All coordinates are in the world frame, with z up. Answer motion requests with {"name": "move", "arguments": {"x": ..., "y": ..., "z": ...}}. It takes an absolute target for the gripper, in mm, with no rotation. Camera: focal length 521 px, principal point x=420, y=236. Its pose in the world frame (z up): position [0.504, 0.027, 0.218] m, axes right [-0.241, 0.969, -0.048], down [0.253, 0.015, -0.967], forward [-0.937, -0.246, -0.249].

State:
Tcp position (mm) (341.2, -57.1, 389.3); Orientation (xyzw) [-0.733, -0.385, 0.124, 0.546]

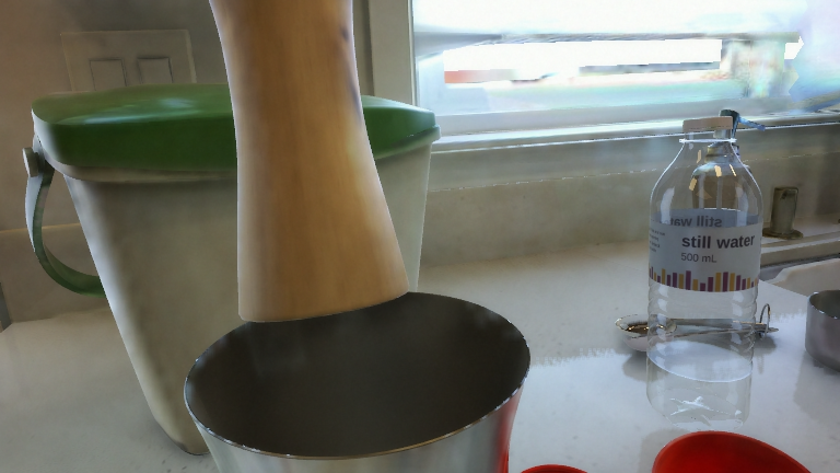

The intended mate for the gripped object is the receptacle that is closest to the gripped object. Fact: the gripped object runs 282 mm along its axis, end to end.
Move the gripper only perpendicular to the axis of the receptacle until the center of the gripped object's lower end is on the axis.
{"name": "move", "arguments": {"x": 346.8, "y": -46.5, "z": 389.3}}
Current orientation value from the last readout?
[-0.733, -0.385, 0.124, 0.546]
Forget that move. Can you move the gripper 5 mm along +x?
{"name": "move", "arguments": {"x": 346.2, "y": -57.1, "z": 389.3}}
